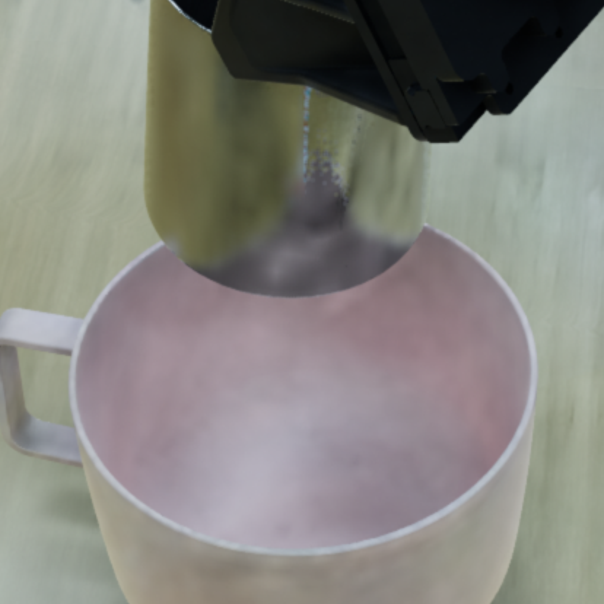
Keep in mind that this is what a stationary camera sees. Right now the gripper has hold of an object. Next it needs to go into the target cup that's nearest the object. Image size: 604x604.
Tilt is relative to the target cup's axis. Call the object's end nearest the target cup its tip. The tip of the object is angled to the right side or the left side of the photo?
It is angled to the left side.
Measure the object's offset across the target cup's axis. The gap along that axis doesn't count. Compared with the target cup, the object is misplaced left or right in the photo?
Left
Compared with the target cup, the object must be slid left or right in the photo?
Right
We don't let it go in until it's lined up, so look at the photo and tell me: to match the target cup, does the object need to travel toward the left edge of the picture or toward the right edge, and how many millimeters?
Toward the right edge, 2.1 mm
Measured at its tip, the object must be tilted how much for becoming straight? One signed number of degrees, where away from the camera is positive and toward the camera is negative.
-3.1°
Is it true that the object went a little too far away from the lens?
Yes
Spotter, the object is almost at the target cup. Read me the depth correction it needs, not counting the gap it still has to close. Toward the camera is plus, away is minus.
+34.5 mm
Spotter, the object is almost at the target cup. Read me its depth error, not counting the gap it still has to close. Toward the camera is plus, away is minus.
-34.5 mm
